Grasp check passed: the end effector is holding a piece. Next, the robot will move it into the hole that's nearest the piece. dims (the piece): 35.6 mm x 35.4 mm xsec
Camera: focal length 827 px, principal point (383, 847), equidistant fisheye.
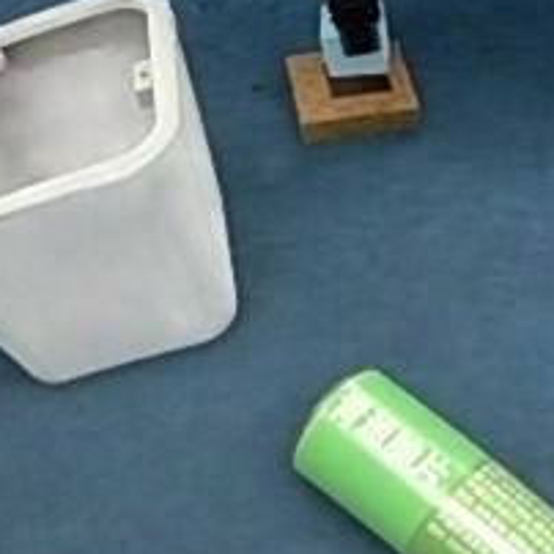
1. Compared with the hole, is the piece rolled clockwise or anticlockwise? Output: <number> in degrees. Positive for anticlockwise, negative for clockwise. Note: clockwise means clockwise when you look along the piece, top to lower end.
-11
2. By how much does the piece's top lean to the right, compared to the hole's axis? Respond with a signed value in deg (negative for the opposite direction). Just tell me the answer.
-5
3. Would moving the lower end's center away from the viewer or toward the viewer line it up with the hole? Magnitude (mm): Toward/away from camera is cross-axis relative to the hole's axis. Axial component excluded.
Unclear from this view: probably between 4.0 mm toward and 9.0 mm away. A closer look or another angle would help.
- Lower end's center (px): (359, 58)
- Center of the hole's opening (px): (357, 76)
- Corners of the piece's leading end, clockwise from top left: (331, 43), (388, 39), (388, 73), (329, 77)
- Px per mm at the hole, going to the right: 1.6
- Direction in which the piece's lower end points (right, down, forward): [0.10, -0.12, 0.99]
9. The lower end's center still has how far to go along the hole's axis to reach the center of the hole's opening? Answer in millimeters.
Can't tell exactly from this far: about 4 to 66 mm. A closer look would settle it.
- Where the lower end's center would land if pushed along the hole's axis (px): (360, 78)
